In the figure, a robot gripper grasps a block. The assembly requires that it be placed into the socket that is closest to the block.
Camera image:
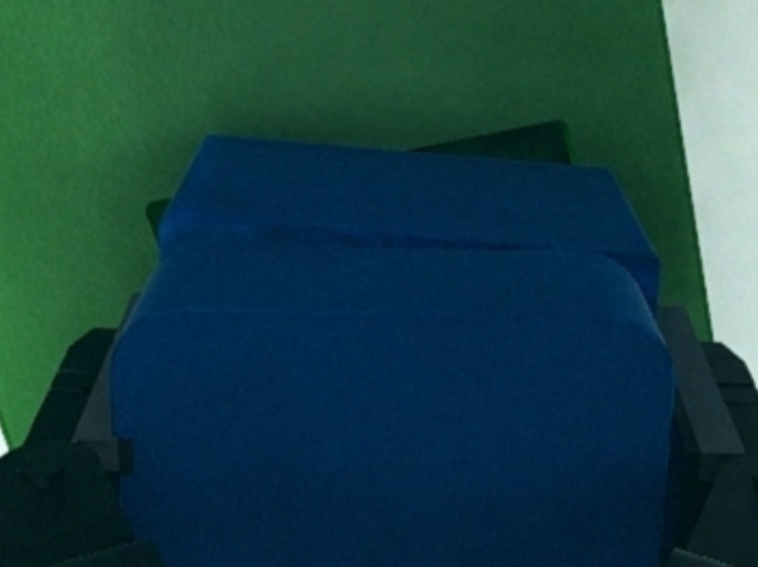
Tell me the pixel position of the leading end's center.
(405, 323)
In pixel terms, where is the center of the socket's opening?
(407, 337)
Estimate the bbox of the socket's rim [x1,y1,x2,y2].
[145, 113, 651, 537]
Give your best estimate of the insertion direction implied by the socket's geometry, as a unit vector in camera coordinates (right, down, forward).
[0.00, -0.31, 0.95]
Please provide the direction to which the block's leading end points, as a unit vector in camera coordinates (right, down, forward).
[-0.01, -0.29, 0.96]
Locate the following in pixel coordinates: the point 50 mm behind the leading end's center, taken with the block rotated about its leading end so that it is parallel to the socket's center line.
(401, 507)
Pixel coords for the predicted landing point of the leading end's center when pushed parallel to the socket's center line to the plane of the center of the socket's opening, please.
(405, 317)
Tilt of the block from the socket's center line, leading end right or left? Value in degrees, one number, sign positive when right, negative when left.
-1
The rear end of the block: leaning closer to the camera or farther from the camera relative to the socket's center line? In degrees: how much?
Closer, 1 degree
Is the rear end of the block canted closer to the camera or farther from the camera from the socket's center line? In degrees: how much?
Closer, 1 degree
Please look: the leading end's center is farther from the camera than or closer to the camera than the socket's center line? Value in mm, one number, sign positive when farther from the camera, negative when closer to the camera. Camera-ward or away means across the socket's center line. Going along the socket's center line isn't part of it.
-3.6
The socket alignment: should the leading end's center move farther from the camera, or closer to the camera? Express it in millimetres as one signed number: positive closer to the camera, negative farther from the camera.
-3.6
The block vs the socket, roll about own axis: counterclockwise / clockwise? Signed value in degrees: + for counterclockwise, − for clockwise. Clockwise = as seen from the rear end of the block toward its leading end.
-17
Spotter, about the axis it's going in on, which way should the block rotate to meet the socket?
Counterclockwise
